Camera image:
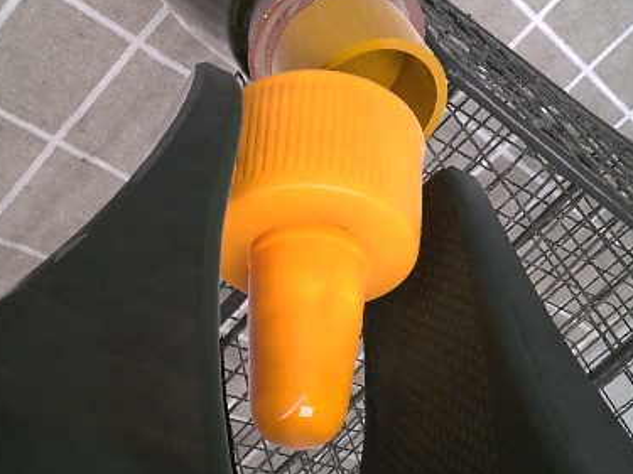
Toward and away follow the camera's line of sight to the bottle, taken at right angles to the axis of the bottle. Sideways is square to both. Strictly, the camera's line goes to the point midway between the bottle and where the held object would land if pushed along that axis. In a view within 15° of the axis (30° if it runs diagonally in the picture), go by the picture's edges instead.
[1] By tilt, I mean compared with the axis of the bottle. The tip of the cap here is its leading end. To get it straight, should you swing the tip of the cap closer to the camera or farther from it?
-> farther

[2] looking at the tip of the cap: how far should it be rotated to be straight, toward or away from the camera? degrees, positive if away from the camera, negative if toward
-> +3°

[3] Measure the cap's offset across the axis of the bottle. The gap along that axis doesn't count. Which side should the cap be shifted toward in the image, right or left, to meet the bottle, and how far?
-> Right, 10 mm

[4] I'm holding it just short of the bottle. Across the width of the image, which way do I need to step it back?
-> To the right.

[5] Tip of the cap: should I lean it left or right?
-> Left.
